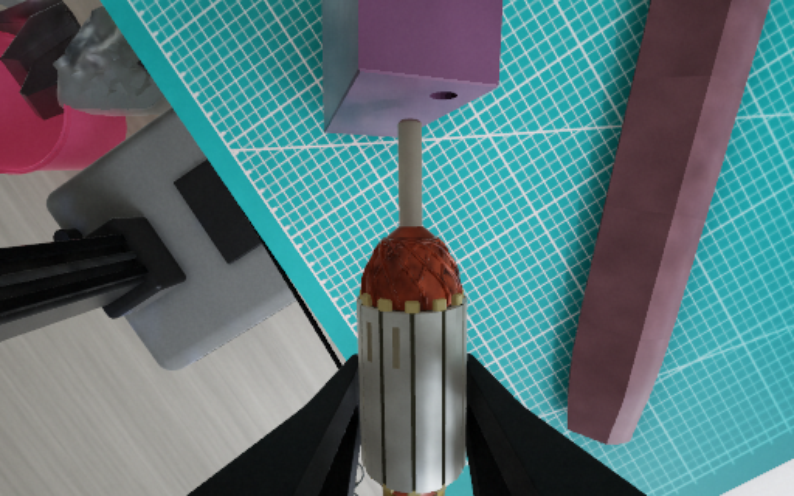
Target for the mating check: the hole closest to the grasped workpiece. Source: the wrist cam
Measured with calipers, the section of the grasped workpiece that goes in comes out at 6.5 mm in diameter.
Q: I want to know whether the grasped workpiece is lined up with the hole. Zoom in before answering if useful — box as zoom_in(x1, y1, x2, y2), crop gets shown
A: zoom_in(310, 80, 480, 250)
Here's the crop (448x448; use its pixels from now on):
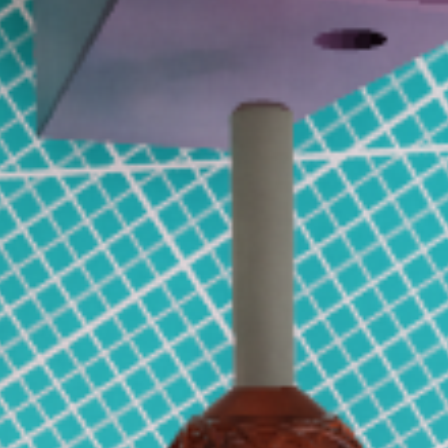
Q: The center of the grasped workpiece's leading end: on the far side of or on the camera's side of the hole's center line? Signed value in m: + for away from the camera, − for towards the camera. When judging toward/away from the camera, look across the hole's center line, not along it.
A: 0.0020
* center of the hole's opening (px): (350, 40)
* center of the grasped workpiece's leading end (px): (261, 106)
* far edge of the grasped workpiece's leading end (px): (262, 113)
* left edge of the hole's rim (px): (313, 40)
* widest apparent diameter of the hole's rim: 73 px
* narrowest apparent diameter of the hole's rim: 21 px
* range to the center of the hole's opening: 10.1 cm
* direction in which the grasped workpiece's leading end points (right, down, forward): [-0.02, -0.99, -0.12]
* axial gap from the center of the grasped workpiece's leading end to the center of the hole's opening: 0.0058 m
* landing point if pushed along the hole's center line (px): (262, 47)
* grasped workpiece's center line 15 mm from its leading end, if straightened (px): (259, 255)
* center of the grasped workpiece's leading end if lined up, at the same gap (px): (348, 101)
